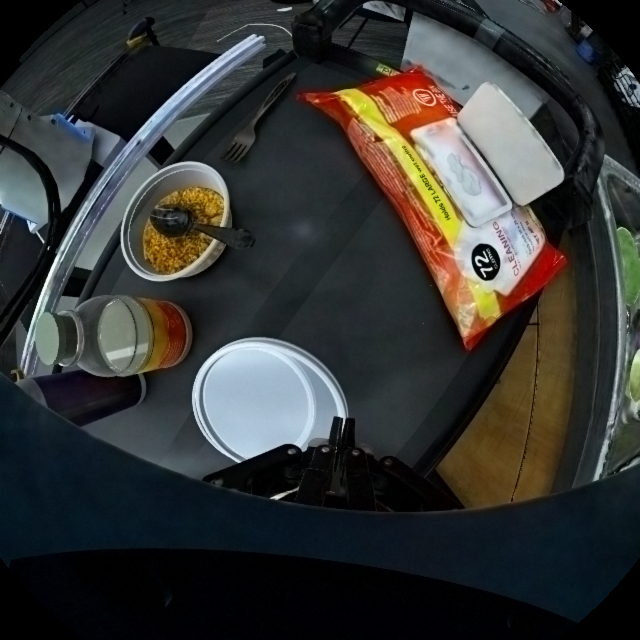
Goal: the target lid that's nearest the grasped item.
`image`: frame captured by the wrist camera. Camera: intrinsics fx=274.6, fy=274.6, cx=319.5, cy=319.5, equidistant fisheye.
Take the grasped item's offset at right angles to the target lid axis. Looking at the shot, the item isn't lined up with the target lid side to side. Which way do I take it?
Left

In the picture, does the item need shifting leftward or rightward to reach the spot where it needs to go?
It needs shifting leftward.

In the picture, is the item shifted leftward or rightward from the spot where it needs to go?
It's shifted rightward.

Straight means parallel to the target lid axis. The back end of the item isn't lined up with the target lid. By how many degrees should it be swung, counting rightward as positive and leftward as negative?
+7°

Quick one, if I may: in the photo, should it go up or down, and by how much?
Down, 7.8 mm

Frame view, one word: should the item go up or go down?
down

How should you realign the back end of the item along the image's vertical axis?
Tilt it up
